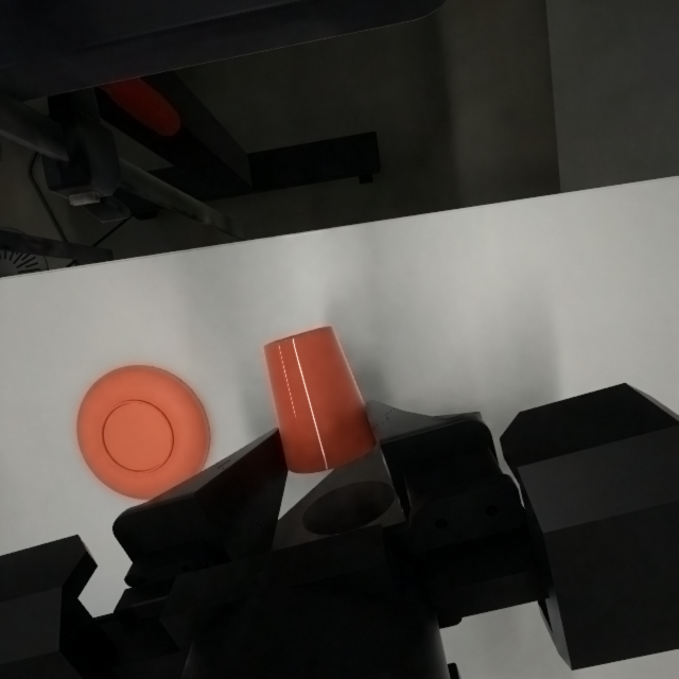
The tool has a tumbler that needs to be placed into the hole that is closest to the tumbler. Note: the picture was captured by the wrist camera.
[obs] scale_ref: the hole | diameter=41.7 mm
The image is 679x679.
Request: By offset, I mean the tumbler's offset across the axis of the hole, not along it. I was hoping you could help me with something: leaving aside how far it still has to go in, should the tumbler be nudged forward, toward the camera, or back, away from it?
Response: forward
